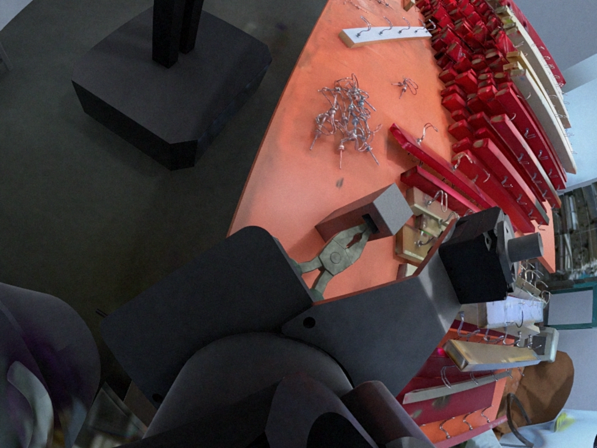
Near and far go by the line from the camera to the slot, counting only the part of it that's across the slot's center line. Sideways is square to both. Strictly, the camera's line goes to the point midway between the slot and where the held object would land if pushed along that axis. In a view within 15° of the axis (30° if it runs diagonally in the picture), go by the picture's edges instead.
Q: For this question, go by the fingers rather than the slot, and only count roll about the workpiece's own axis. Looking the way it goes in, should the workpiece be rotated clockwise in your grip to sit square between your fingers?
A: Yes
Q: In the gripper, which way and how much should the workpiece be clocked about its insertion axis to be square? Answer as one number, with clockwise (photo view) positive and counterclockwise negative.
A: 7°
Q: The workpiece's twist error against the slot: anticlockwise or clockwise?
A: The twist error is anticlockwise.
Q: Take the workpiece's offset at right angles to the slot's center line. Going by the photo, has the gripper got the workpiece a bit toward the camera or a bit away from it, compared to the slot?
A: A bit away from the camera, 5 mm.
